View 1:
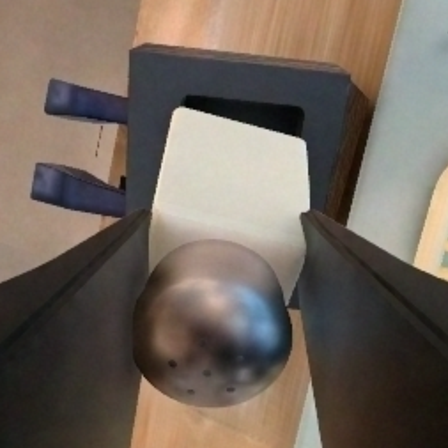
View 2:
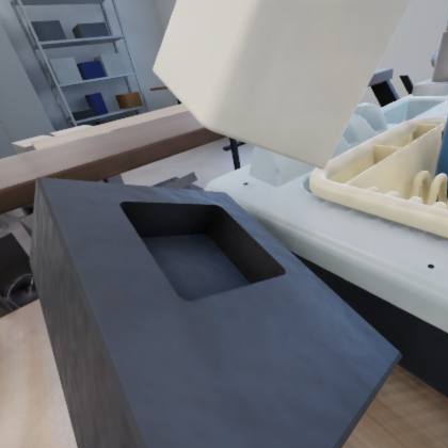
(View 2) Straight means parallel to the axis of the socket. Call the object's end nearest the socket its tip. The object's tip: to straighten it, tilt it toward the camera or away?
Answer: Toward, by 2°.
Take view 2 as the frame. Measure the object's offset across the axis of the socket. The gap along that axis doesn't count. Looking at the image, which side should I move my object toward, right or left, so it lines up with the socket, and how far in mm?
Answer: Right, 4.7 mm
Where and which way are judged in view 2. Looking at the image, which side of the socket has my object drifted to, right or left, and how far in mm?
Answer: Left, 4.7 mm
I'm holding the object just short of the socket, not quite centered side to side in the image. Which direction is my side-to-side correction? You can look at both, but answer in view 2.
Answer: Rightward.
